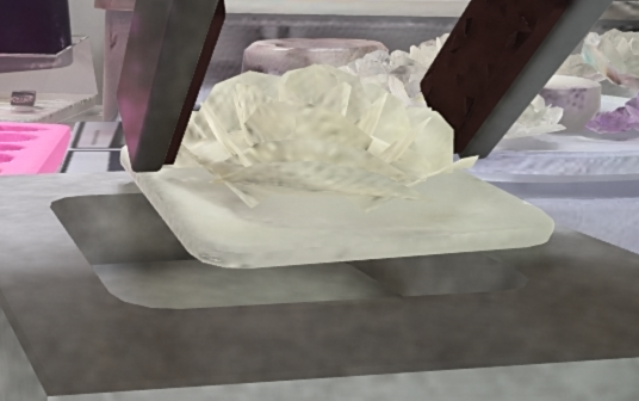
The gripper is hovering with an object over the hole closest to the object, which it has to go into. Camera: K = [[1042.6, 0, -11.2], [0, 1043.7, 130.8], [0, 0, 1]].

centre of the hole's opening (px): (252, 235)
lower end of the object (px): (305, 195)
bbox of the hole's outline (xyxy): [27, 185, 557, 311]
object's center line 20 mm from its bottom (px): (312, 90)
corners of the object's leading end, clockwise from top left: (98, 155), (375, 140), (576, 247), (203, 274)
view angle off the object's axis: 72°
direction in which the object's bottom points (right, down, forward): [0.01, 0.96, 0.26]
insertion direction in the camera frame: [-0.01, 0.98, 0.18]
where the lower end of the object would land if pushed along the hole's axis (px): (303, 214)
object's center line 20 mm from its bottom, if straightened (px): (311, 88)
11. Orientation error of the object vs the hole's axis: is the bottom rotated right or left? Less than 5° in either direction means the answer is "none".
none
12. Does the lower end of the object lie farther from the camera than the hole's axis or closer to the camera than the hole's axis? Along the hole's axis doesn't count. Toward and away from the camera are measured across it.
farther
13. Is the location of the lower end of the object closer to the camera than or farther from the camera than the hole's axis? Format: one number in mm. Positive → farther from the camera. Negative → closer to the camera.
17
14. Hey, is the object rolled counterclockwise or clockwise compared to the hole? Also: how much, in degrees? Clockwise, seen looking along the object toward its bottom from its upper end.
clockwise, 1°
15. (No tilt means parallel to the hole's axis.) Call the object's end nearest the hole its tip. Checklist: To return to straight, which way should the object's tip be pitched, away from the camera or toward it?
The tip should be pitched 5° toward the camera.
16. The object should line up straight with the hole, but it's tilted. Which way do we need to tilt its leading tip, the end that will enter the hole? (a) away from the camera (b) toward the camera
b
